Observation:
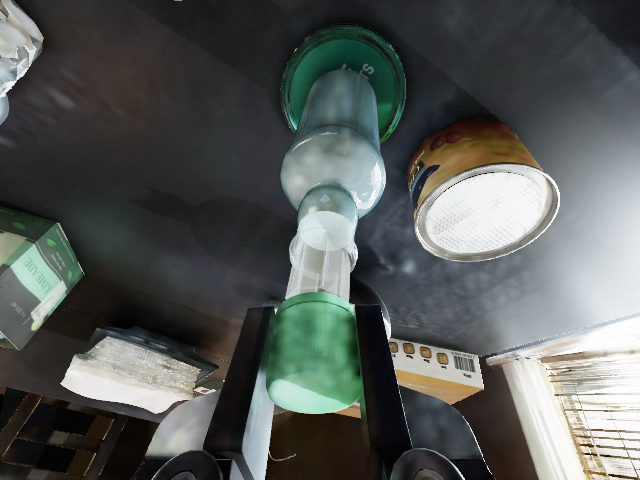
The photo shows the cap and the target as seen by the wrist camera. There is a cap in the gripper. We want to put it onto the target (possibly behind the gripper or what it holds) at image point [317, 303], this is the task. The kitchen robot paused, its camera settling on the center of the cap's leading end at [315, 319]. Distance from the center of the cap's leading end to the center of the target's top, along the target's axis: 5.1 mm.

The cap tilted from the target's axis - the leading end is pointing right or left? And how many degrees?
5 deg left
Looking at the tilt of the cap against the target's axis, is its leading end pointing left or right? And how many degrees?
5 deg left
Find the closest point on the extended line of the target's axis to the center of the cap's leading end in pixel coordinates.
[315, 318]
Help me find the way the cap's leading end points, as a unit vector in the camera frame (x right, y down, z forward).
[0.00, -0.60, 0.80]
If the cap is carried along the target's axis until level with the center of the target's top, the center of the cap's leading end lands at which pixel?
[317, 304]
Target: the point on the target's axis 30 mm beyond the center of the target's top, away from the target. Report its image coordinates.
[304, 408]
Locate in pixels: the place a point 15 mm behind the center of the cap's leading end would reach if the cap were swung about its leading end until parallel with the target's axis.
[309, 368]
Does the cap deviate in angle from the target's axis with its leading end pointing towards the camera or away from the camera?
away
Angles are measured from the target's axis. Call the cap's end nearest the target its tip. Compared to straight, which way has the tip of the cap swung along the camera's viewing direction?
Away from the camera
